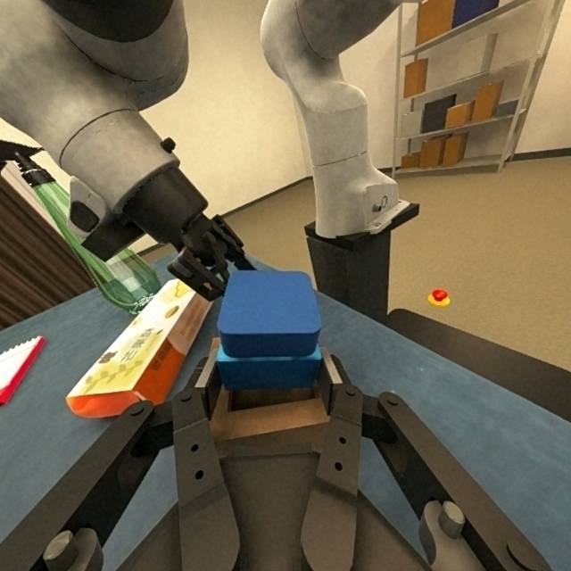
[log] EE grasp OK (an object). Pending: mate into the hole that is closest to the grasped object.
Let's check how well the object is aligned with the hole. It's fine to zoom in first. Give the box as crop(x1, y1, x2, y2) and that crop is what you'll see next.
crop(180, 230, 430, 480)
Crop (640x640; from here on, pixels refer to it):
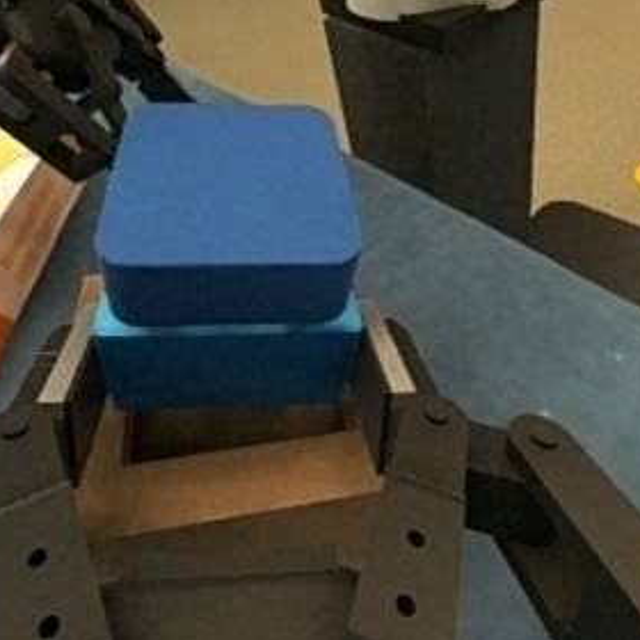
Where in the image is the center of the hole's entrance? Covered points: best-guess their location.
[235, 354]
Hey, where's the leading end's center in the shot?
[230, 306]
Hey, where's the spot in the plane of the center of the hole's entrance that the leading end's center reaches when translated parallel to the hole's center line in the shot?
[231, 339]
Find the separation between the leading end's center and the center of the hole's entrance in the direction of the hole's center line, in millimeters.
13.5
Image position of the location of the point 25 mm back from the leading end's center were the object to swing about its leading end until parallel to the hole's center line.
[228, 239]
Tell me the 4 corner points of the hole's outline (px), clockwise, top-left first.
[136, 299], [309, 281], [368, 428], [119, 466]
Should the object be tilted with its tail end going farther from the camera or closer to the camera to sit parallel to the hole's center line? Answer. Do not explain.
farther
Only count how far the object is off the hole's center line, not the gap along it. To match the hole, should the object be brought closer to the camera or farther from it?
Closer
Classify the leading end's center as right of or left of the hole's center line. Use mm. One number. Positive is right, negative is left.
-1.2
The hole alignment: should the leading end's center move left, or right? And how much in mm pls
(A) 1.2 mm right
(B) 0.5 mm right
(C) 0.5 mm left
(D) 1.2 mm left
A
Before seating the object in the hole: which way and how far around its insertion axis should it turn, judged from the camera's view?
counterclockwise 6°
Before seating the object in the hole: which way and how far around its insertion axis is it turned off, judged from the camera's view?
clockwise 6°
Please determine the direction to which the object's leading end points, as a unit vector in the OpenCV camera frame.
[-0.05, 0.78, 0.62]
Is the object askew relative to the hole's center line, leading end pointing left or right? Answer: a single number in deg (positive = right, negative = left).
-1
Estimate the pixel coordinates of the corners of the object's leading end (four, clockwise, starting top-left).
[144, 232], [315, 231], [342, 403], [112, 411]
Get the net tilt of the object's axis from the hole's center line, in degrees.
17
